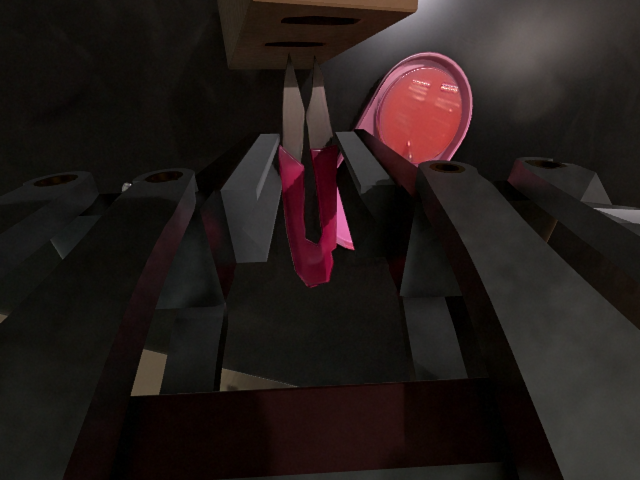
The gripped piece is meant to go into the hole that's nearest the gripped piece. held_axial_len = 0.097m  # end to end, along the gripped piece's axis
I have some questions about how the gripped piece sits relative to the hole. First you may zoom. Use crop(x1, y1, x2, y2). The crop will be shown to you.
crop(200, 10, 430, 240)
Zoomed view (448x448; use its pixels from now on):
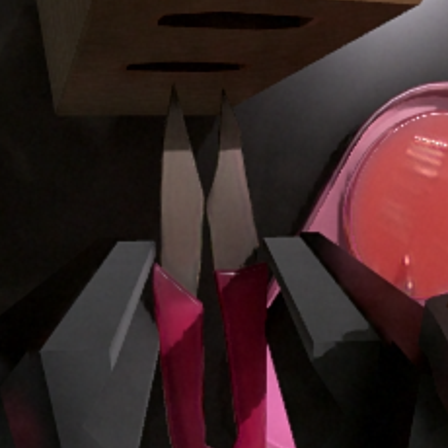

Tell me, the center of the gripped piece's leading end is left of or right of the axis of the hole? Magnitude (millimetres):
1.7 mm right

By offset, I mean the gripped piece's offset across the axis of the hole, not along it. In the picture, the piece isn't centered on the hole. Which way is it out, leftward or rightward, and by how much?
Rightward, 1.7 mm

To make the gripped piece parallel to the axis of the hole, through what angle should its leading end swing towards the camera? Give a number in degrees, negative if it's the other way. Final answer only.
0

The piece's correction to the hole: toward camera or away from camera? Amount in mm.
Away from camera, 2.3 mm.

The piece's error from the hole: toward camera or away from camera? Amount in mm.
Toward camera, 2.3 mm.
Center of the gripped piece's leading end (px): (198, 83)
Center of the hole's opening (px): (187, 66)
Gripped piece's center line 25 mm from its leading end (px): (207, 230)
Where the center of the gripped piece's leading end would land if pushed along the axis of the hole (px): (196, 63)
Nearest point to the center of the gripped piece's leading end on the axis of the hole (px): (188, 86)
